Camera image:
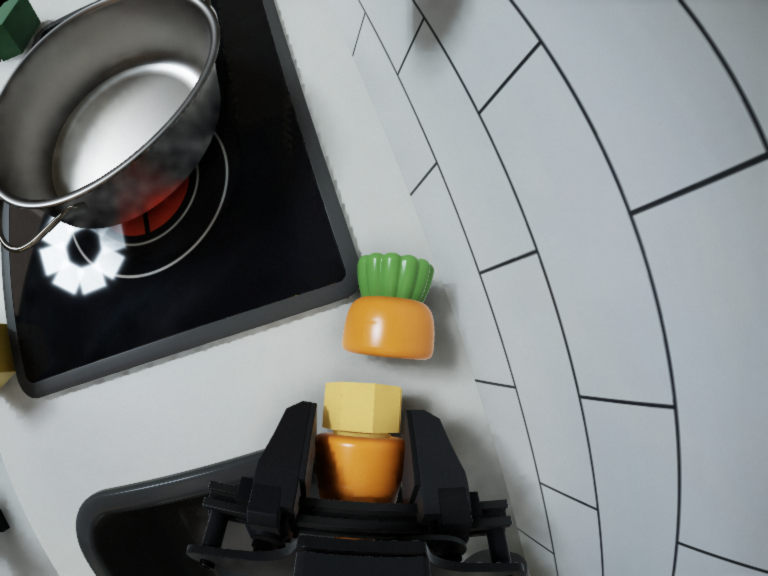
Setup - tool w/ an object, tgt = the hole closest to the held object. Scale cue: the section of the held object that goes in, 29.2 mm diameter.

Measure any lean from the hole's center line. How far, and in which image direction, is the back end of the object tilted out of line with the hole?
2° to the right

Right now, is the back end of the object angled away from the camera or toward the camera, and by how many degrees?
Toward the camera, 12 degrees

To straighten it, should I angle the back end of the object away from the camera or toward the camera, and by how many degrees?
Away from the camera, 12 degrees

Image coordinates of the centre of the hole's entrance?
(386, 355)

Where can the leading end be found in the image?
(364, 386)

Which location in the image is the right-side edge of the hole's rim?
(424, 359)

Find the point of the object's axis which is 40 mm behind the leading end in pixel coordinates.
(358, 484)

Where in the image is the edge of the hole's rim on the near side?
(387, 357)

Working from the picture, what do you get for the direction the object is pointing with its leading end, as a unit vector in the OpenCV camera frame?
[0.05, -0.93, 0.36]

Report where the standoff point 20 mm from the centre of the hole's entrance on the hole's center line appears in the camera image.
(381, 404)

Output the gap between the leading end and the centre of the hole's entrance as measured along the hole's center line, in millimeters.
13.2 mm

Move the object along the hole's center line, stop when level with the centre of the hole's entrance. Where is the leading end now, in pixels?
(368, 353)

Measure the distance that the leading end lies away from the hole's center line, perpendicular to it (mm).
7.5 mm
